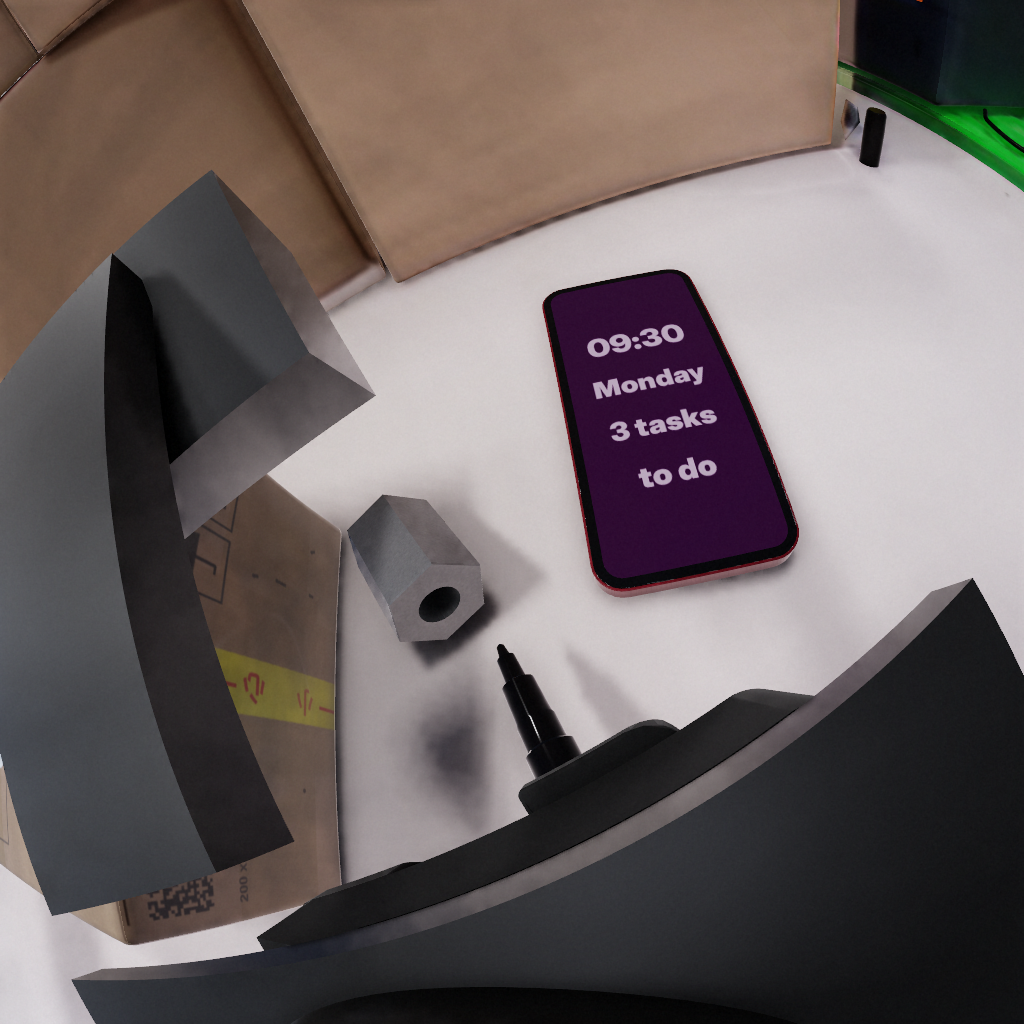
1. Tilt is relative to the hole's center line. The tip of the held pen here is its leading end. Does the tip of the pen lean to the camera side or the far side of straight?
It leans to the camera side, by 2°.

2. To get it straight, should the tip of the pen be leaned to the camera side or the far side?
Lean it 2° to the far side.

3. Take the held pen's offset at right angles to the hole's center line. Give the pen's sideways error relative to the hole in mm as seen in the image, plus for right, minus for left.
+7.6 mm

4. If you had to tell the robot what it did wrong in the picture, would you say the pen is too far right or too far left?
I'd say it's too far right.

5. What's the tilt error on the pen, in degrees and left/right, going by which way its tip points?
11° right

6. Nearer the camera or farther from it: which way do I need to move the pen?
Nearer the camera.

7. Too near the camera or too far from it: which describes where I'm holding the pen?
Too far from it.
